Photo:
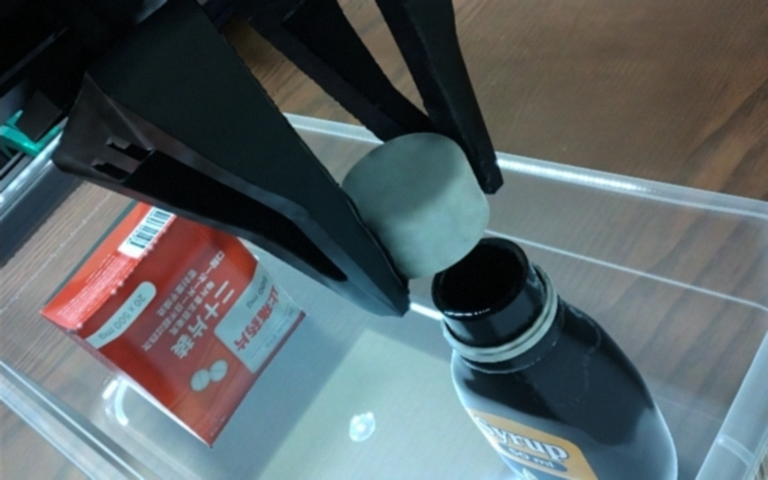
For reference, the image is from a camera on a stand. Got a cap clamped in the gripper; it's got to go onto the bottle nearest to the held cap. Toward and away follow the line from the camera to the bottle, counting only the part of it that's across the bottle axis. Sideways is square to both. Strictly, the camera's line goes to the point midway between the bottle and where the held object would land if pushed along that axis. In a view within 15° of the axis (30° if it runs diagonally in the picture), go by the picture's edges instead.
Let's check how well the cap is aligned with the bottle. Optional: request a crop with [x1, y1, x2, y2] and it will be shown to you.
[330, 100, 600, 370]
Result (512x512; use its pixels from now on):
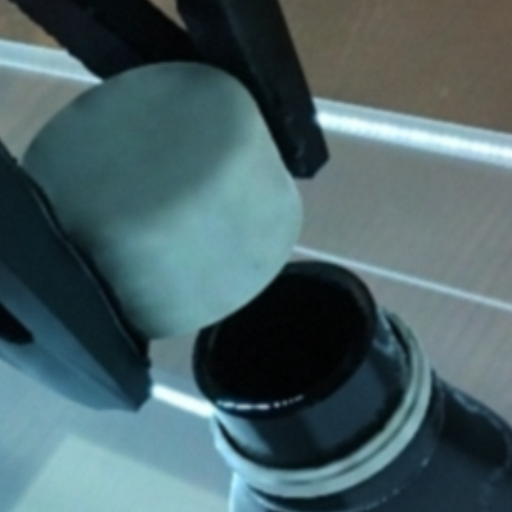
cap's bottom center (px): (179, 243)
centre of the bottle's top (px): (280, 334)
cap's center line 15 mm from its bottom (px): (131, 150)
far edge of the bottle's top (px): (242, 276)
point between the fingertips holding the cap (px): (212, 288)
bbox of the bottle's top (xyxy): [191, 257, 373, 417]
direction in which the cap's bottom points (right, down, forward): [0.39, 0.67, 0.63]
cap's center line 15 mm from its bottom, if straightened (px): (123, 157)
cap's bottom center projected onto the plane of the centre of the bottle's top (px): (247, 348)

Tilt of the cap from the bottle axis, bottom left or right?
left

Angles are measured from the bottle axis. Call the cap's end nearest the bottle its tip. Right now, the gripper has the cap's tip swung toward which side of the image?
Left
